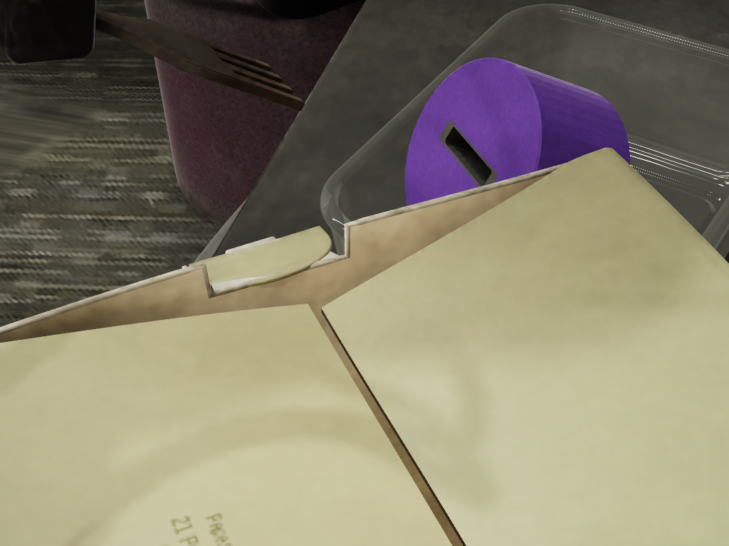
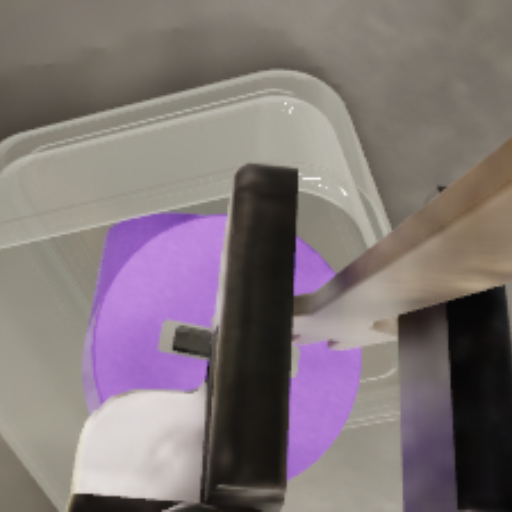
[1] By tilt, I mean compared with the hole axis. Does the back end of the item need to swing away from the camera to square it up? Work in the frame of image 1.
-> Yes
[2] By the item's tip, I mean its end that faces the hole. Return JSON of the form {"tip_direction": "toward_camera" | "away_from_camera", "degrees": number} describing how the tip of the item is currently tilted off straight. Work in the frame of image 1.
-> {"tip_direction": "away_from_camera", "degrees": 5.8}
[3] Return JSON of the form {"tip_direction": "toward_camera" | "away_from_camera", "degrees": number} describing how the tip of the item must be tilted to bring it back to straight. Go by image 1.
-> {"tip_direction": "toward_camera", "degrees": 5.8}
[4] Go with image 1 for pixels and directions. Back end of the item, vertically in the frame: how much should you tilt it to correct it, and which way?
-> 2.7°, down
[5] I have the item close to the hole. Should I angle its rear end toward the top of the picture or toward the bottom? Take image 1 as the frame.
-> Bottom
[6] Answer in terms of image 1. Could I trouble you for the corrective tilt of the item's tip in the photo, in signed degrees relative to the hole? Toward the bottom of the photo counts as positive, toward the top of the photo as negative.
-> -2.7°
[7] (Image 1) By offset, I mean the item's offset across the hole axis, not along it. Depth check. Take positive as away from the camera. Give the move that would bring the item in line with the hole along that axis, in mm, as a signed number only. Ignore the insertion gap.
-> +7.1
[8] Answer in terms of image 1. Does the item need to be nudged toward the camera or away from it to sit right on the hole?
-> Away from it
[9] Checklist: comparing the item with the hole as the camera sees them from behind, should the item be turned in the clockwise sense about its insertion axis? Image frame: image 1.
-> Yes
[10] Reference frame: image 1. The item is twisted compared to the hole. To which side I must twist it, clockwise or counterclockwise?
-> Clockwise
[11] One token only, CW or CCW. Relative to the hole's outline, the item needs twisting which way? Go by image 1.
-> CW
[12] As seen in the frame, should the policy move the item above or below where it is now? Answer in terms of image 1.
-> Below
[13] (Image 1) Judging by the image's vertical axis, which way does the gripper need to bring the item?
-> Down
